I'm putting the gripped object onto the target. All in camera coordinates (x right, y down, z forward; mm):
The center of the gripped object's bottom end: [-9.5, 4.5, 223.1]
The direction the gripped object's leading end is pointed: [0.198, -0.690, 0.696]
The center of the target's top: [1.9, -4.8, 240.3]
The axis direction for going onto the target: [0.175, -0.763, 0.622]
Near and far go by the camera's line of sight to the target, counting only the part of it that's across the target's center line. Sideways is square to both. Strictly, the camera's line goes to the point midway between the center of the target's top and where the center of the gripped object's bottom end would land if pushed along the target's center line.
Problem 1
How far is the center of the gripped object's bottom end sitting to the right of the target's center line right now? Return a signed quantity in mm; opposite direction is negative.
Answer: -9.1
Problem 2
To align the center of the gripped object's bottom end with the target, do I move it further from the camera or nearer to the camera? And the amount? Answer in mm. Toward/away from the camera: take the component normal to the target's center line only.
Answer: Further, 6.1 mm
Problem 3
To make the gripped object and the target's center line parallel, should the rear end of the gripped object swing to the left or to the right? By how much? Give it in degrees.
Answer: Right, 2 degrees
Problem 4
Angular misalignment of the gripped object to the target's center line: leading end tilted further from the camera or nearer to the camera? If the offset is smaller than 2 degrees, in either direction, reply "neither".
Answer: Further
